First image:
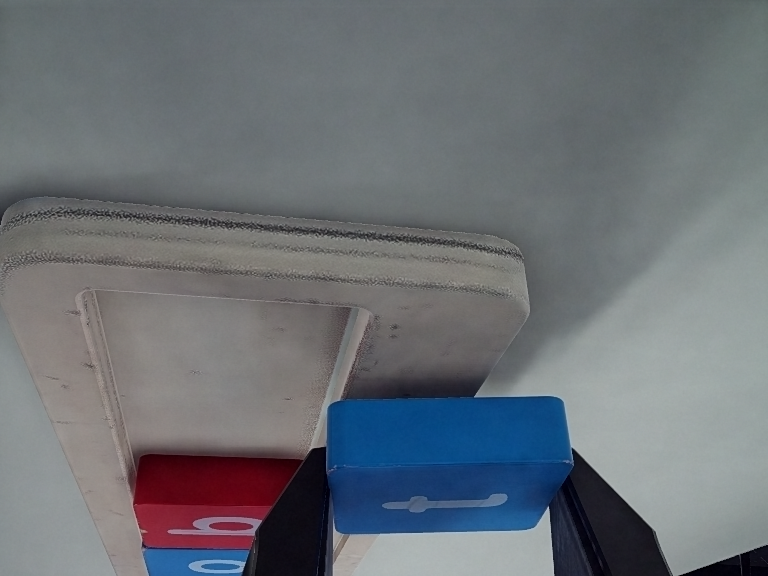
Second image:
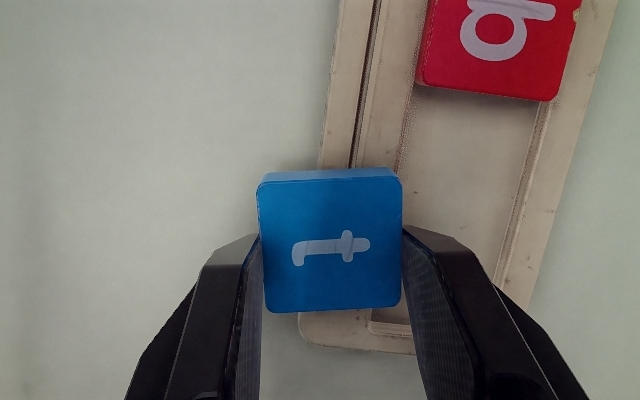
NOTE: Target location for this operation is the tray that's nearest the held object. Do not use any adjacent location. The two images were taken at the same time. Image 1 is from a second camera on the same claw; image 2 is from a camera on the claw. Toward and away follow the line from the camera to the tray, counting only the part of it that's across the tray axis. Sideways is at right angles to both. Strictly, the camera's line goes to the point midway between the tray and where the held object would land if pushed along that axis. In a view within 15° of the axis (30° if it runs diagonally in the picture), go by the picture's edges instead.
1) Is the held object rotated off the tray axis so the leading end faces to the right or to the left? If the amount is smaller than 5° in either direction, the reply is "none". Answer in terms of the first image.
none
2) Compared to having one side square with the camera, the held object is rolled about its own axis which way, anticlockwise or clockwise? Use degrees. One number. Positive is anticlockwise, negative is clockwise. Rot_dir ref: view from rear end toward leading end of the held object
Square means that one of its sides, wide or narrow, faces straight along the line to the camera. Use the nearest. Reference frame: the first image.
-5
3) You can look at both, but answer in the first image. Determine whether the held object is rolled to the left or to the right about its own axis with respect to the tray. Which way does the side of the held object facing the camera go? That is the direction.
left
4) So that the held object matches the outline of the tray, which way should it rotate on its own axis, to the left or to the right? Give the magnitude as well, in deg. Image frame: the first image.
10° right
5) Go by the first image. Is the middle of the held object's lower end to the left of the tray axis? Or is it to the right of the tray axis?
right
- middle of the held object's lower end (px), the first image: [438, 441]
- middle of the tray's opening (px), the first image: [224, 413]
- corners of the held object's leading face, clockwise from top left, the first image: [326, 398], [567, 394], [528, 474], [335, 478]
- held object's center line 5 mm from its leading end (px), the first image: [440, 473]
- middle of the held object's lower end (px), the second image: [329, 233]
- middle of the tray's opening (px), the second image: [453, 223]
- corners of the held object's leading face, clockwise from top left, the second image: [258, 172], [395, 166], [394, 288], [269, 295]
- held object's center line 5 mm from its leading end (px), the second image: [330, 240]
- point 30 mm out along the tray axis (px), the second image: [502, 274]
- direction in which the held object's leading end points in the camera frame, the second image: [-0.03, -0.29, 0.96]
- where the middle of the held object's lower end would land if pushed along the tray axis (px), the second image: [328, 226]
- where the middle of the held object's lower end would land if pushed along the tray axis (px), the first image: [436, 410]
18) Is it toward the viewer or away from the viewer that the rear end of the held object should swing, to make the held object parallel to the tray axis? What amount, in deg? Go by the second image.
0°
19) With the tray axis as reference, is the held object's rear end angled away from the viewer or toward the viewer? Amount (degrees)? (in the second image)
0°
